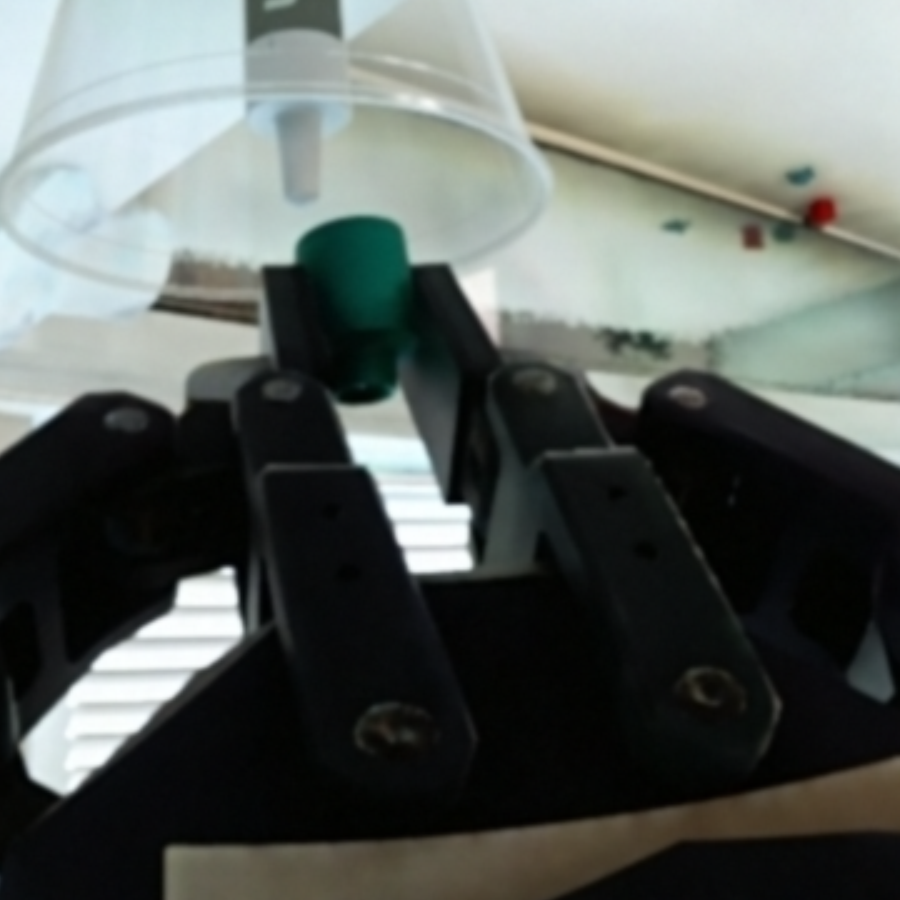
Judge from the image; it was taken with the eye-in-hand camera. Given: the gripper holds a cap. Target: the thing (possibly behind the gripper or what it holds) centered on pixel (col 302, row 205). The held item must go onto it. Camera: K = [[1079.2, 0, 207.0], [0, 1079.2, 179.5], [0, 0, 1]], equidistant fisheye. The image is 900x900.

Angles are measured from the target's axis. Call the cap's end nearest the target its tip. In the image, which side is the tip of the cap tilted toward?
Left
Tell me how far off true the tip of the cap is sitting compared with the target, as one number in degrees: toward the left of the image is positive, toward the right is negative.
2°
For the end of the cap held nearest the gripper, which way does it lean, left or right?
right
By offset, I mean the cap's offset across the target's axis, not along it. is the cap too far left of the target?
no
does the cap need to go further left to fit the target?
yes
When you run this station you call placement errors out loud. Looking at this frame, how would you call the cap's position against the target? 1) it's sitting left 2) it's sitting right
2
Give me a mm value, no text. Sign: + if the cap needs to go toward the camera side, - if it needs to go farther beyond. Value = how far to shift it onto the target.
4.4
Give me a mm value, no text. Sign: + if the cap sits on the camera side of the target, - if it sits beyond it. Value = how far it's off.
-4.4
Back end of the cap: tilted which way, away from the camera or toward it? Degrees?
Toward the camera, 10°
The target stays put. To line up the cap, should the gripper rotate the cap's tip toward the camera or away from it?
Rotate the tip 10° toward the camera.
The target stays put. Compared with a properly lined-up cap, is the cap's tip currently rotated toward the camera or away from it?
The tip is rotated 10° away from the camera.
